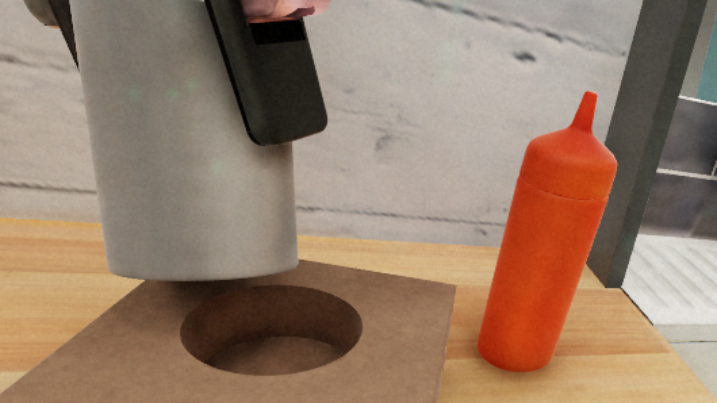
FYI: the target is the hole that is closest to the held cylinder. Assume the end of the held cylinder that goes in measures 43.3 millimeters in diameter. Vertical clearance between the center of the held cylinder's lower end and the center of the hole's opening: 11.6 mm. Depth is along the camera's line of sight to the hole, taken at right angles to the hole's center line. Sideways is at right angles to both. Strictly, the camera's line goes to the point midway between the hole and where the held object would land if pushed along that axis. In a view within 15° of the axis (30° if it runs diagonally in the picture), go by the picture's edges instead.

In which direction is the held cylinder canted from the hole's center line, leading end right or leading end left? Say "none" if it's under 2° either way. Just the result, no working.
none

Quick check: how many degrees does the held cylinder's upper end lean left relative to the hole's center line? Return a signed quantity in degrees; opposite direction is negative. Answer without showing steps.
1

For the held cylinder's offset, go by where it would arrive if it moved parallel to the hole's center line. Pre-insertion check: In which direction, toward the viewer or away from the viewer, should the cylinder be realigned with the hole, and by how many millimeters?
Toward the viewer, 13 mm

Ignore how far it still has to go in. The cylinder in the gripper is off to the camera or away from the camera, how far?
Away from the camera, 13 mm.

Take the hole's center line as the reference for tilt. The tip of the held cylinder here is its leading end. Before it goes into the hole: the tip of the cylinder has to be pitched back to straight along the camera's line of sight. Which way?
Away from the lens

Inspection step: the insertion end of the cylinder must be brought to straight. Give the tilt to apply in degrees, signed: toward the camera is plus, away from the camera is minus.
-19°
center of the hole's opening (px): [277, 324]
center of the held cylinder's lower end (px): [210, 266]
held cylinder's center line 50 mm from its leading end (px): [192, 69]
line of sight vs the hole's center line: 56°
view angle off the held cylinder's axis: 81°
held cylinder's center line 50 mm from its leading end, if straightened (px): [192, 72]
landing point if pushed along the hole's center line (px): [214, 302]
